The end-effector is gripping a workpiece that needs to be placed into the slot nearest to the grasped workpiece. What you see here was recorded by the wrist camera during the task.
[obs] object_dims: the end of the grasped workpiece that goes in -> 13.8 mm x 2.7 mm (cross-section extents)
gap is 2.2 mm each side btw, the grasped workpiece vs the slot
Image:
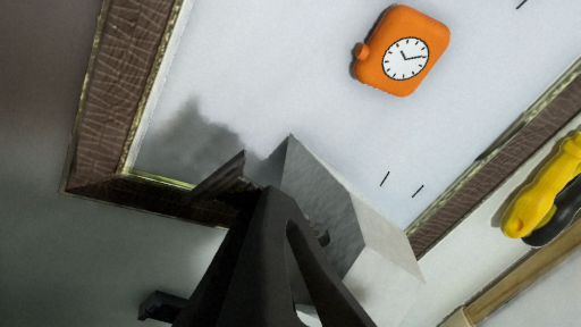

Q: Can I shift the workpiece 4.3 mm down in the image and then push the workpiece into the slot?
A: No. Twist the workpiece 4° counterclockwise, as seen from its rear end. Then make that move, and slide it straight in.
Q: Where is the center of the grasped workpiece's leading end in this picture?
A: (313, 234)
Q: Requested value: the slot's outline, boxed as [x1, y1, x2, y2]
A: [295, 229, 331, 263]
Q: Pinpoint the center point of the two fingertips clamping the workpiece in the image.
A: (266, 204)
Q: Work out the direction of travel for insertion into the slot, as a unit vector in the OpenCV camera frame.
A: [0.67, 0.48, 0.56]
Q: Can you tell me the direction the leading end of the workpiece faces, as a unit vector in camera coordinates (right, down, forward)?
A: [0.67, 0.46, 0.58]
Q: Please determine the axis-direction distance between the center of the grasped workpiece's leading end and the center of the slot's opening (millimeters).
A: 2.9 mm
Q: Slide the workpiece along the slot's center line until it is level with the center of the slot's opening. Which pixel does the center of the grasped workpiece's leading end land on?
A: (317, 237)
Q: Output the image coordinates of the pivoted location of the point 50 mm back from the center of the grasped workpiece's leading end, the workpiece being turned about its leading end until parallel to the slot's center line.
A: (222, 180)
